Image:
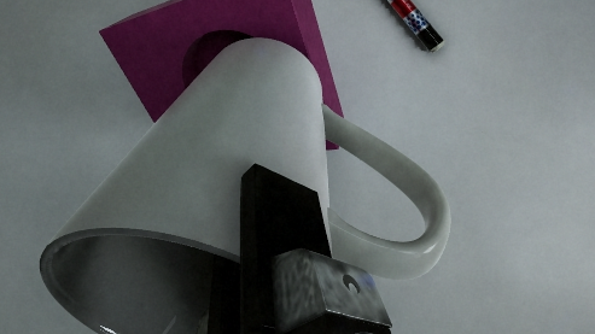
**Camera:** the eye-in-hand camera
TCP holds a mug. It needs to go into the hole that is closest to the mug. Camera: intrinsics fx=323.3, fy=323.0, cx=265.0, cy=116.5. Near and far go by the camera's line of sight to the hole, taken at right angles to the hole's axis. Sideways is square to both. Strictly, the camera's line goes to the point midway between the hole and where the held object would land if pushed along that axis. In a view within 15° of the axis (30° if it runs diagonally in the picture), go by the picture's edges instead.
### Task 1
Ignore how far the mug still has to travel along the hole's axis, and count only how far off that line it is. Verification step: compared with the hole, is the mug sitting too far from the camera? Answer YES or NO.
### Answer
NO

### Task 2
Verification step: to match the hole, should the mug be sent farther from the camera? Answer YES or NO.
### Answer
YES

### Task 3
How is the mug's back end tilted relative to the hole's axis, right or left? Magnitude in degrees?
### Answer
6 degrees right

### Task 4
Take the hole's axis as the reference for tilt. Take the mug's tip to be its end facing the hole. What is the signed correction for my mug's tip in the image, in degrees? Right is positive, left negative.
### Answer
6°

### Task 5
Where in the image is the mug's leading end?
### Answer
(263, 92)

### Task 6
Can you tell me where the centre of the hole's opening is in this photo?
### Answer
(234, 86)

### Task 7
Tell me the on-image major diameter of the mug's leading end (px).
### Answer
117

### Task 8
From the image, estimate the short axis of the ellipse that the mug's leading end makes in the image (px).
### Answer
98

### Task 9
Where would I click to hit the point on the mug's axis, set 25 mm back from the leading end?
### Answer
(254, 116)

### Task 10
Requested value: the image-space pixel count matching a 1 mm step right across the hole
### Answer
1.6

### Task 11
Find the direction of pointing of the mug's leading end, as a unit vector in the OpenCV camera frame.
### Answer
[0.17, -0.57, 0.80]

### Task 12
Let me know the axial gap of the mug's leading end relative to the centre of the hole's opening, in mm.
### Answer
7

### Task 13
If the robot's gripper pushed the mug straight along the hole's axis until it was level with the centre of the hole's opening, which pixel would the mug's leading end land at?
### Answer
(266, 87)

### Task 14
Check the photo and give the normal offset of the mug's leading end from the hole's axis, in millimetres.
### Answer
21
